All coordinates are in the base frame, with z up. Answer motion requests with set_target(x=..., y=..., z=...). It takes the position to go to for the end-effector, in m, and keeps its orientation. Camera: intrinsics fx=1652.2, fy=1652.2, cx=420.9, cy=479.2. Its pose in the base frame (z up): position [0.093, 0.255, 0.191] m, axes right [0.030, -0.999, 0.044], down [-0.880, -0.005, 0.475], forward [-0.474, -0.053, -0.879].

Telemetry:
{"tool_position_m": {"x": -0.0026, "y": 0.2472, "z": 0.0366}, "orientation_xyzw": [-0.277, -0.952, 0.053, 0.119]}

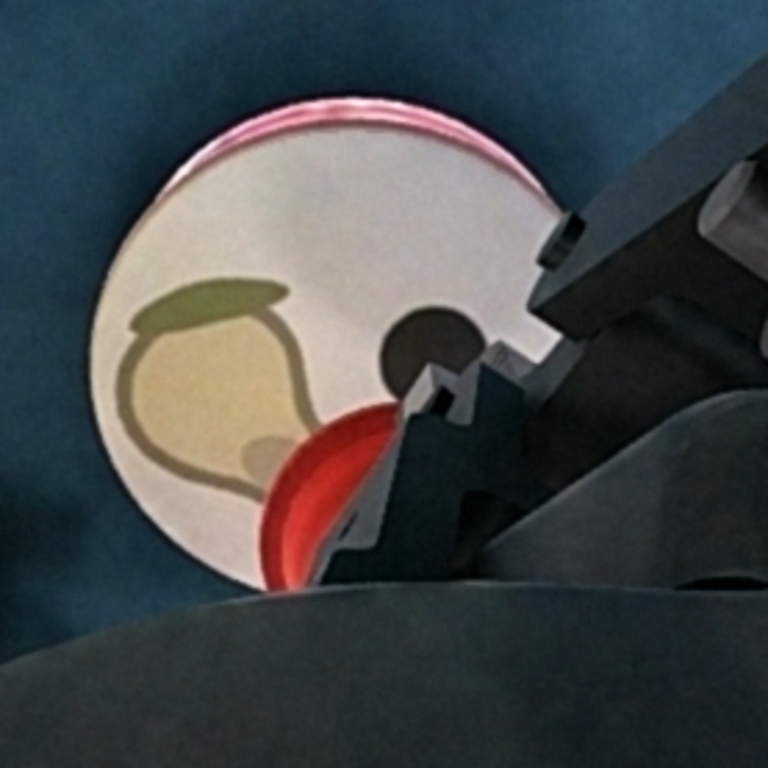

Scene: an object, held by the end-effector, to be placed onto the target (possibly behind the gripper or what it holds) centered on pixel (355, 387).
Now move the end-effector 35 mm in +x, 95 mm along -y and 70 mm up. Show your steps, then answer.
Now at {"x": -0.0026, "y": 0.2472, "z": 0.0366}
Move by {"x": 0.0350, "y": -0.0950, "z": 0.0700}
x: -0.0026 + 0.0350 = 0.0324
y: 0.2472 - 0.0950 = 0.1522
z: 0.0366 + 0.0700 = 0.1066
Answer: set_target(x=0.0324, y=0.1522, z=0.1066)
